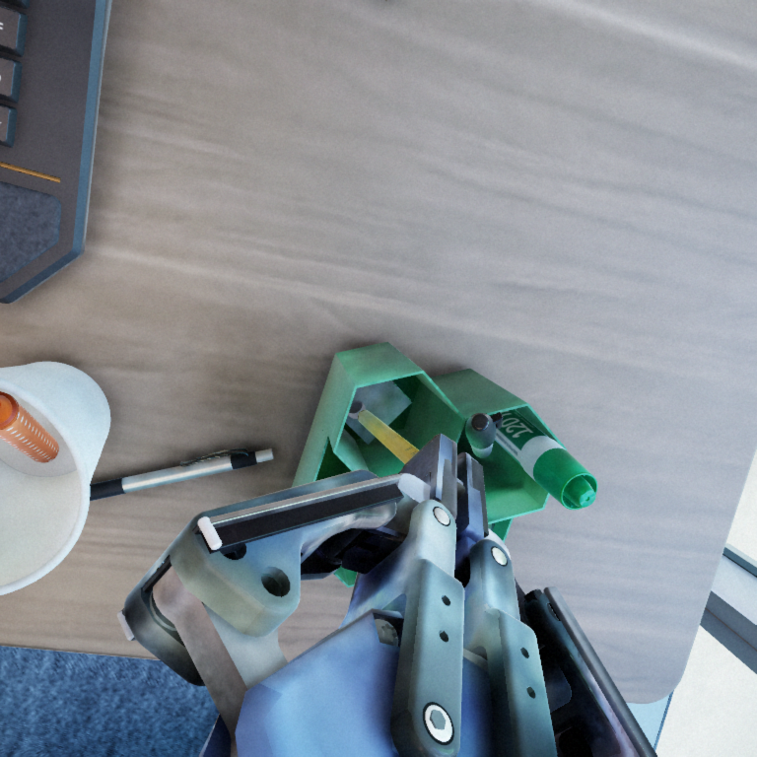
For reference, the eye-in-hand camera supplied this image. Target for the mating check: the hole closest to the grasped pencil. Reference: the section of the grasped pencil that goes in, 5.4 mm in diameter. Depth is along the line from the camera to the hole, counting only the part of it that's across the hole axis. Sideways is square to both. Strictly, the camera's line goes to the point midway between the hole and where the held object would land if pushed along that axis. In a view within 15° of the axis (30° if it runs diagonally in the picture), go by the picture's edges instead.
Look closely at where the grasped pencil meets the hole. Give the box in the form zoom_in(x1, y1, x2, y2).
zoom_in(300, 360, 400, 460)
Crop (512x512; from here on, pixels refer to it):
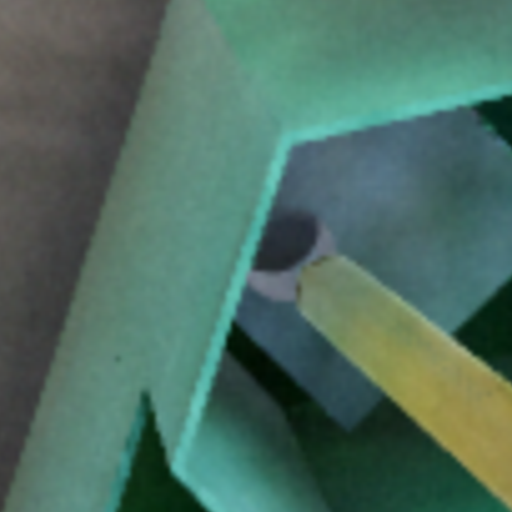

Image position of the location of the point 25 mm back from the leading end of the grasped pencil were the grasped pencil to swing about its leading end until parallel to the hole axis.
(338, 331)

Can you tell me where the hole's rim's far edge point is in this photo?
(310, 294)

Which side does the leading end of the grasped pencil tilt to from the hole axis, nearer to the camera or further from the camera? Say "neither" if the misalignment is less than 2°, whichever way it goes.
Further

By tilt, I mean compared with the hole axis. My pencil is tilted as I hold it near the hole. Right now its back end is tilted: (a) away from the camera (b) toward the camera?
b

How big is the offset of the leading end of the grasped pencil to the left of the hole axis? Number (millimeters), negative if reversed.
-0.7

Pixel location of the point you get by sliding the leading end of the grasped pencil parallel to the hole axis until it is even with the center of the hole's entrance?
(300, 263)

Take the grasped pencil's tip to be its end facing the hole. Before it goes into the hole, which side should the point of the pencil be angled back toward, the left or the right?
It should be angled back toward the right.

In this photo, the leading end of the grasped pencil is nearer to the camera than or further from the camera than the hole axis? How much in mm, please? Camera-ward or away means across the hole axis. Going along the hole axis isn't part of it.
1.5 mm further

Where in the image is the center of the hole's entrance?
(287, 254)

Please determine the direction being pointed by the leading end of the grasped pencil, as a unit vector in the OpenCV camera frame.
[-0.21, -0.10, 0.97]

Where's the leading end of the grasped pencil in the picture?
(302, 266)

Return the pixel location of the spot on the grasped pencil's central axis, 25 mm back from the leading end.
(351, 308)

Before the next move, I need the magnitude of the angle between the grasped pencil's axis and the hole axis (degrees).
5.6
